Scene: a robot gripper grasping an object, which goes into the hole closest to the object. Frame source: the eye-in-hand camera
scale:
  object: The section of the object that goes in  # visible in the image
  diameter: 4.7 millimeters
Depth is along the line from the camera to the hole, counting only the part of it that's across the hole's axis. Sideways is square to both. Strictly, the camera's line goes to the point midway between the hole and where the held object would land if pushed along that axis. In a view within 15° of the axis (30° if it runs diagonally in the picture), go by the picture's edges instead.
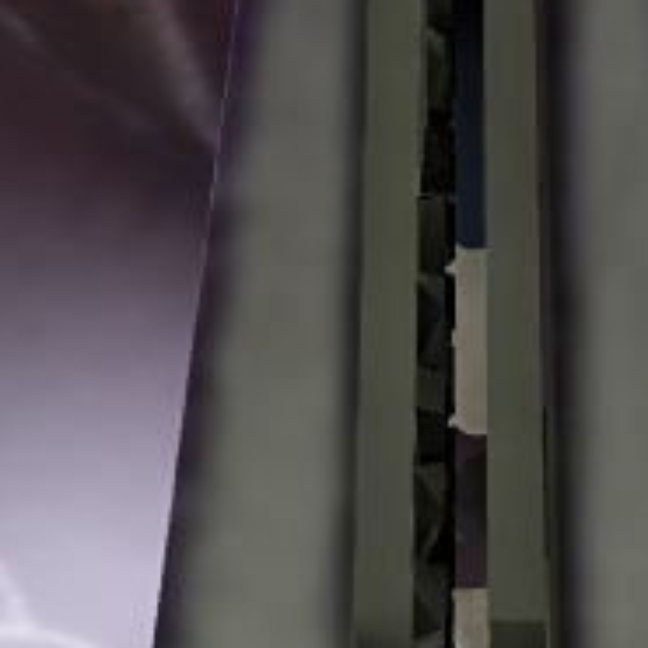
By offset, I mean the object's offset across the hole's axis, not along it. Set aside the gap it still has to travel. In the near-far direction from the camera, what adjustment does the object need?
Move it nearer the camera.
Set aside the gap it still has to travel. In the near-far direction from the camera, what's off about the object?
It's too far from the camera.
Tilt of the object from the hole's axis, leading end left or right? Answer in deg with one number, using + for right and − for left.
-20
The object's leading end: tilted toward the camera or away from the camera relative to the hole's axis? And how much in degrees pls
10 degrees away
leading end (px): (478, 424)
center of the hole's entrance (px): (490, 495)
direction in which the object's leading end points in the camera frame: [0.07, 0.80, 0.59]
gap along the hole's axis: 1.6 mm
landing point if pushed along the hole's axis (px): (489, 443)
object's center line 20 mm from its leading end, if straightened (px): (326, 184)
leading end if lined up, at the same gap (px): (478, 476)
